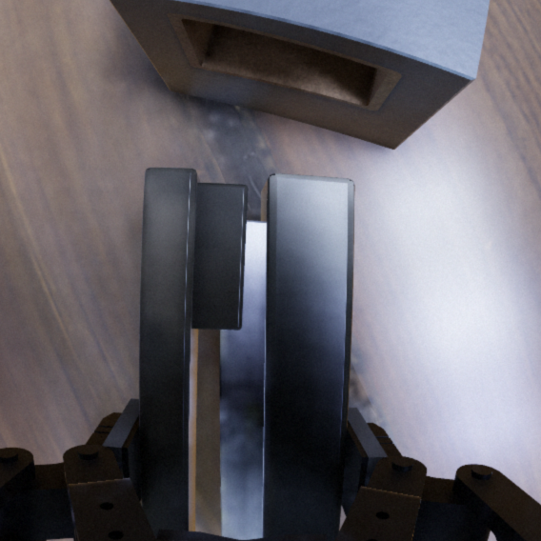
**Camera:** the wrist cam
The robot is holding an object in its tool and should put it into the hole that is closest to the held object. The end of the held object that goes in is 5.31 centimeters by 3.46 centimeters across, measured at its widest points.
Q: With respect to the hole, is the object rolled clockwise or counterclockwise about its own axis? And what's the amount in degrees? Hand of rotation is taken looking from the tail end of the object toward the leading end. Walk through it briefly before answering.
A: Across its leading end, its midline runs from (154, 176) to (343, 186)
Matched to the hole, that would run from (156, 177) to (344, 184)
So it's rolled about 5° clockwise
So: clockwise, 5°

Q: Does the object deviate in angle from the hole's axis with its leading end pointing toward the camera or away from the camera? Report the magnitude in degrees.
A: away, 1°

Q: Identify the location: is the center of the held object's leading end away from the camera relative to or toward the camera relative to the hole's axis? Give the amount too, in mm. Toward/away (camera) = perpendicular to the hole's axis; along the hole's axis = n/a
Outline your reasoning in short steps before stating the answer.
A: Leading end at (249, 179), hole at (283, 64)
Gap along the axis ≈ 35.5 mm
Pushed straight in, it lands at (283, 64)
Its miss has a component of 0.6 px toward the camera
Scale that way ≈ 1.21 px/mm
Offset = 0.6 / 1.21 = 0.5 mm
So: toward, 0.5 mm

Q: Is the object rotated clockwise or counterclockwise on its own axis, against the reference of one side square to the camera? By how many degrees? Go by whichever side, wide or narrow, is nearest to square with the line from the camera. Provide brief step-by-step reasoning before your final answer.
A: Across its leading end, its midline runs from (154, 176) to (343, 186)
Square to the camera, that would run from (155, 177) to (344, 185)
So it's rolled about 2° clockwise
So: clockwise, 2°
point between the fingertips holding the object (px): (243, 436)
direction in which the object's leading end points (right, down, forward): [0.05, -0.99, -0.12]
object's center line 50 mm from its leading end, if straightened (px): (202, 352)
